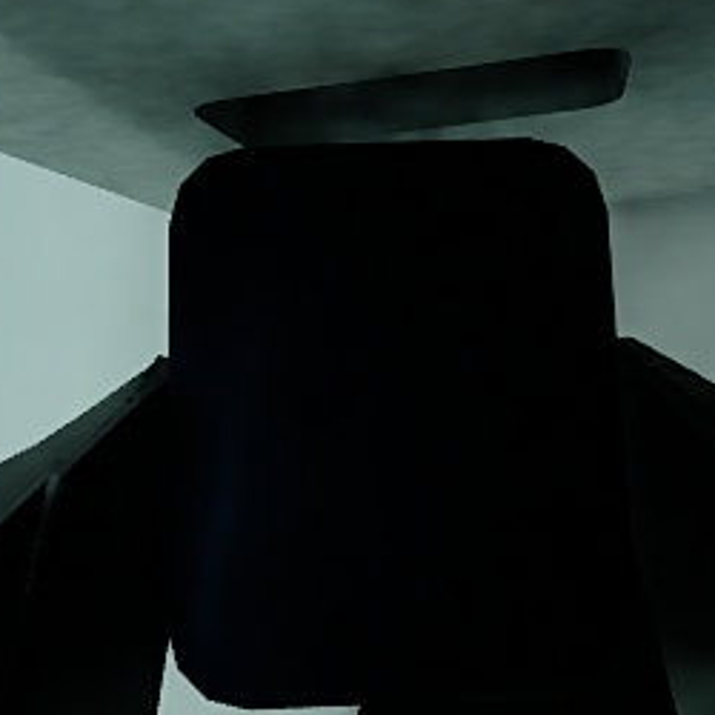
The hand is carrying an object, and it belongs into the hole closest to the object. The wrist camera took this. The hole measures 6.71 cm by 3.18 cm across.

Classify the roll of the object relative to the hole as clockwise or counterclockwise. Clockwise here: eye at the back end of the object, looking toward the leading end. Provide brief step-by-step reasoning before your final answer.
Across its leading end, its midline runs from [223, 162] to [551, 152]
Matched to the hole, that would run from [231, 168] to [553, 144]
So it's rolled about 10° clockwise
Answer: clockwise
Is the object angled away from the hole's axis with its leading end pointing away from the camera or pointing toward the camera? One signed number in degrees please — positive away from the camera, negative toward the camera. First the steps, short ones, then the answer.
If it were straight, the object would be seen about 77° from end-on
It's seen about 76° from end-on
Its back end leans 77 - 76 = 1° toward the camera, so its leading end points away from the camera
Answer: 1
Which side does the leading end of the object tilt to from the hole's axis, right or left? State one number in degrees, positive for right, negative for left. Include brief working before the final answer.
Leading end at [388, 157]
50 mm back along its center line: [398, 473]
If it were straight, that would be at [415, 471]
The difference has a component of 16.9 px left
At about 6.48 px/mm, that's 16.9 / 6.48 = 2.6 mm
Its back end leans asin(2.6 / 50) = 3° that way, so its leading end points right
Answer: 3
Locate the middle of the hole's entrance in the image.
[416, 105]
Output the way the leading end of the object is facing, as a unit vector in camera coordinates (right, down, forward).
[-0.04, -0.99, 0.16]
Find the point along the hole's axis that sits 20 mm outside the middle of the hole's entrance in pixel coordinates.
[427, 226]
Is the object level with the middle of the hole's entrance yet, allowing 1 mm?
no
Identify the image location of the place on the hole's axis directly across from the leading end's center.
[420, 151]
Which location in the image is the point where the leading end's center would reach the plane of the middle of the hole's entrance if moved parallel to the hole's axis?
[384, 111]
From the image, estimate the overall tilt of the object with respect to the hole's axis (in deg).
3 degrees
